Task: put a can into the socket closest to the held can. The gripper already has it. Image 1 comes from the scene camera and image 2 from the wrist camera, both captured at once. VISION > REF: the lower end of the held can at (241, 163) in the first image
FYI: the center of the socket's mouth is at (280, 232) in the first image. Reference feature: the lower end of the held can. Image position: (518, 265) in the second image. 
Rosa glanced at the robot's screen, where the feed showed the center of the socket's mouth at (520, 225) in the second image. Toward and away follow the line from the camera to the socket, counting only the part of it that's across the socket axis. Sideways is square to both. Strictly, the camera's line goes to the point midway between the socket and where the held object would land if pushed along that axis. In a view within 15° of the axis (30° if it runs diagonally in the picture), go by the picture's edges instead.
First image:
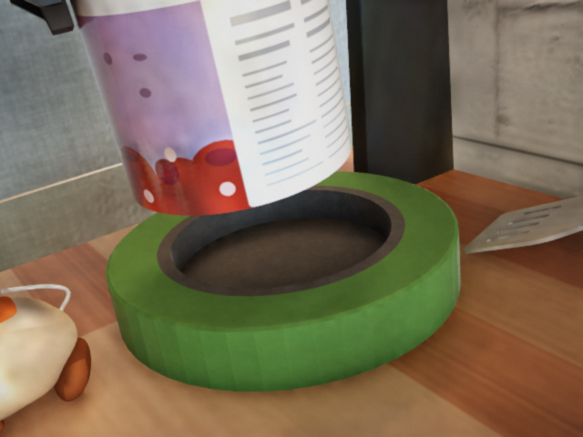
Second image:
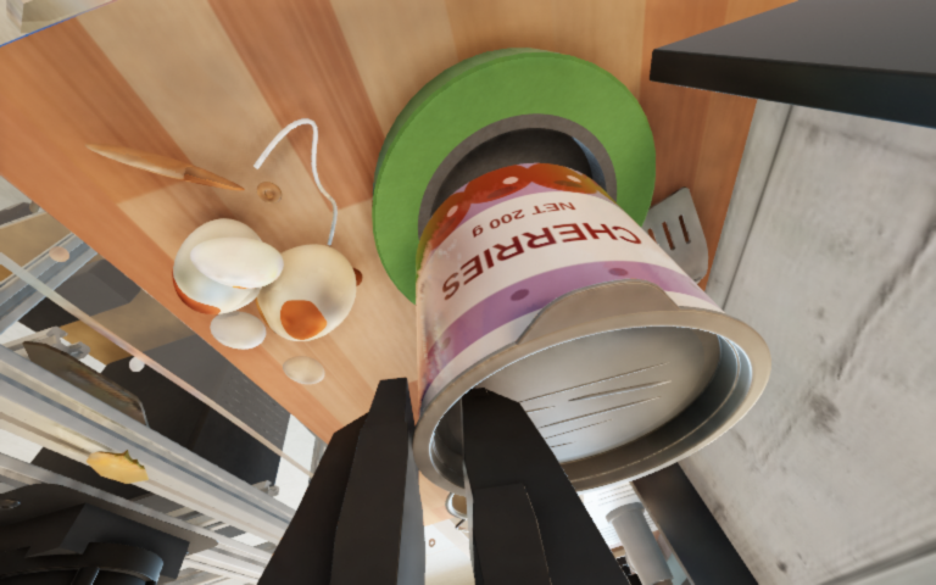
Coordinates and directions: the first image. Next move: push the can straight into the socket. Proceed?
Not yet. Swing the can's back end 3.7° right and 2.7° away from the camera, pivoting on its leading end. Shift the can 8 mm right and 2 mm away from the camera. Then slide it straight in.
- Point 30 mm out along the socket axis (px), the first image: (265, 135)
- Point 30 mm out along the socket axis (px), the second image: (551, 273)
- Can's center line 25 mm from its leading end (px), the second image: (541, 323)
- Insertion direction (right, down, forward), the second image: [-0.19, -0.62, 0.76]
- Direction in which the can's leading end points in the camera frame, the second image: [-0.12, -0.65, 0.75]
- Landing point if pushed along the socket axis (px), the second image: (498, 228)
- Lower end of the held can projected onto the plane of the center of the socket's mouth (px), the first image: (254, 239)
